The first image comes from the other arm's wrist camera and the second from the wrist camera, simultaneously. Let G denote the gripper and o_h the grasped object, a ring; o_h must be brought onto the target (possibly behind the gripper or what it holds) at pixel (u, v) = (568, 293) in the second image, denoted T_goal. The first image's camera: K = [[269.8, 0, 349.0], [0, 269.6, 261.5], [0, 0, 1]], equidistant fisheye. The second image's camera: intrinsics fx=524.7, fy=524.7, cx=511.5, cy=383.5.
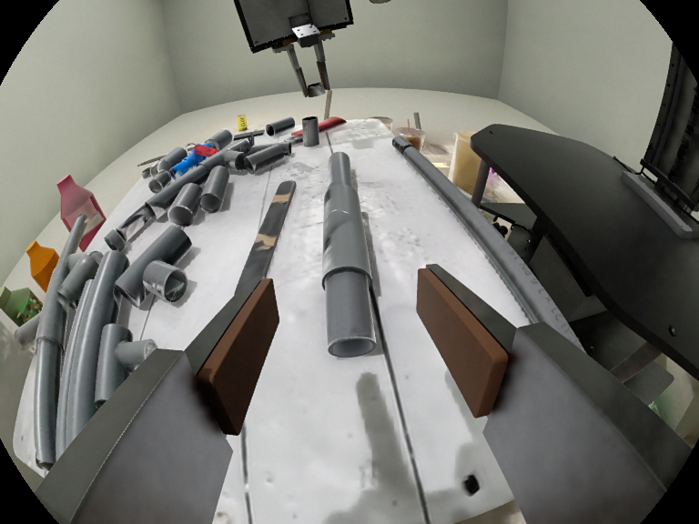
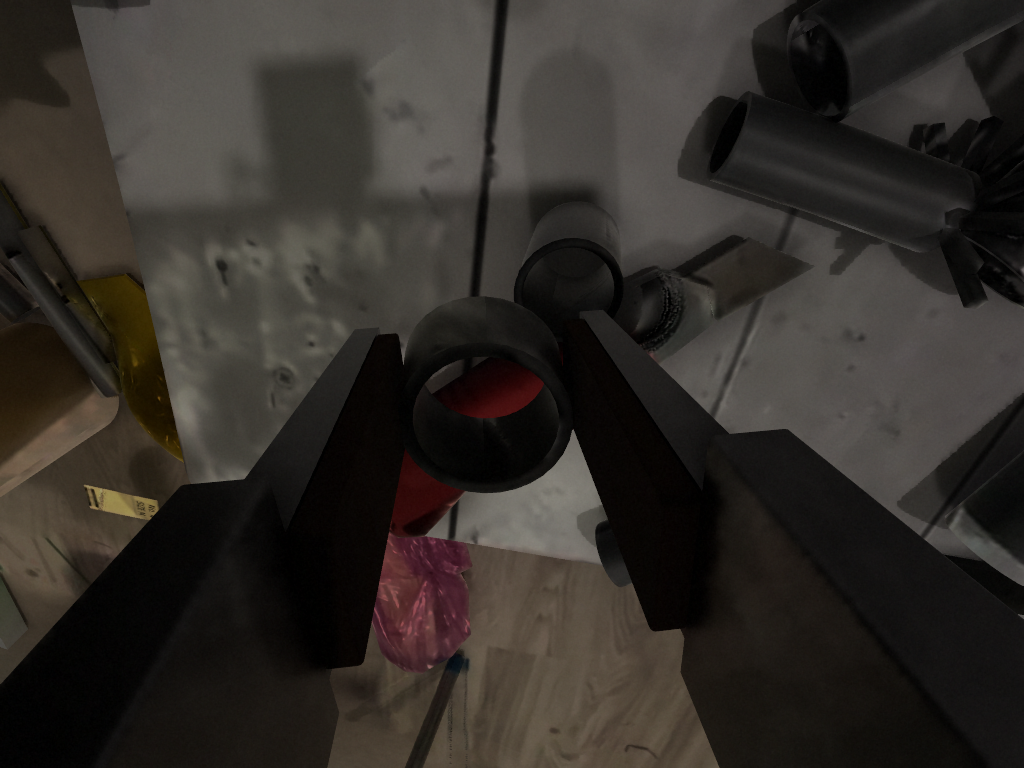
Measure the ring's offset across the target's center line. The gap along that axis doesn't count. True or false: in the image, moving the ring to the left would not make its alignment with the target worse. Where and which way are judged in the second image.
False

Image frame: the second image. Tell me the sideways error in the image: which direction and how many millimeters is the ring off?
Left, 13.9 mm

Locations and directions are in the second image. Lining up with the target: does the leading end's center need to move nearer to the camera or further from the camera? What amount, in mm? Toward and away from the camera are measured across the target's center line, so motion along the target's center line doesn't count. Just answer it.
2.1 mm nearer

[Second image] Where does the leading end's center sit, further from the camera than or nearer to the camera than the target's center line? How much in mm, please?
2.1 mm further

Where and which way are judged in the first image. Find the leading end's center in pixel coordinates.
(317, 94)

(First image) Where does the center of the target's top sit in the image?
(309, 118)

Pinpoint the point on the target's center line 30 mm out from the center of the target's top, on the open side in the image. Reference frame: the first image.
(308, 100)

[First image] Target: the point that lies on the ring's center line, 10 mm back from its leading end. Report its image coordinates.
(315, 89)

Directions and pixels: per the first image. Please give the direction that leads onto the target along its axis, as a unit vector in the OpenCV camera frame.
[0.03, 0.71, 0.71]

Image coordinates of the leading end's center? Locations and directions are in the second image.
(483, 364)

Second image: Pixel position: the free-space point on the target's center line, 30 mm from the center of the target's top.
(566, 350)

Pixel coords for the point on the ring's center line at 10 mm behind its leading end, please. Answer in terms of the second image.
(485, 394)

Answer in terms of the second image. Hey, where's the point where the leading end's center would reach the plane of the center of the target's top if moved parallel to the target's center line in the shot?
(507, 291)

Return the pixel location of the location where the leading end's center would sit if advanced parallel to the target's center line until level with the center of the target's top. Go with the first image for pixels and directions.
(318, 117)
